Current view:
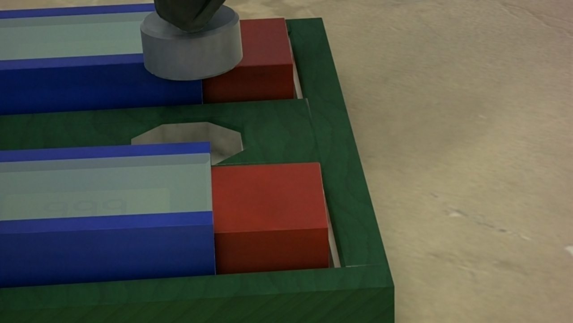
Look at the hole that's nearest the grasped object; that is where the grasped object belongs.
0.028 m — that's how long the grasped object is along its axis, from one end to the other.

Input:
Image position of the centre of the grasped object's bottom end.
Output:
(193, 63)
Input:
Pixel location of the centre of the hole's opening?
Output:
(186, 141)
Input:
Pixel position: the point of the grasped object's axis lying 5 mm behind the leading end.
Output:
(192, 45)
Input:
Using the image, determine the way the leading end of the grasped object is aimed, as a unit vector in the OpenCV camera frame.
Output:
[0.08, 0.91, 0.41]
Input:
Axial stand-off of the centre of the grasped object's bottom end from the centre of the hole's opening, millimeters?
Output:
18 mm
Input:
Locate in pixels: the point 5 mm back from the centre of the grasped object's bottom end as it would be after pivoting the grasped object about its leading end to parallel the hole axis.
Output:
(192, 45)
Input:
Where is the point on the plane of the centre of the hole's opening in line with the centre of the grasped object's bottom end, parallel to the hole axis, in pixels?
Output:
(196, 126)
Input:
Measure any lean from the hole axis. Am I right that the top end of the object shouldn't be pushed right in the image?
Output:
No
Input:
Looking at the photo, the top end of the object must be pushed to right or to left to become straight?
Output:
right
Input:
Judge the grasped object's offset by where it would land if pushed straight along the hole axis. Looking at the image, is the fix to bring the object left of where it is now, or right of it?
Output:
The fix is to bring it left.
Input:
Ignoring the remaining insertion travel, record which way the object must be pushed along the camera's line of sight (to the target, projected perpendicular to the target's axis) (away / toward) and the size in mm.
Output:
Toward, 10 mm
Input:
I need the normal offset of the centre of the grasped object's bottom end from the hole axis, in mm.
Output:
10 mm
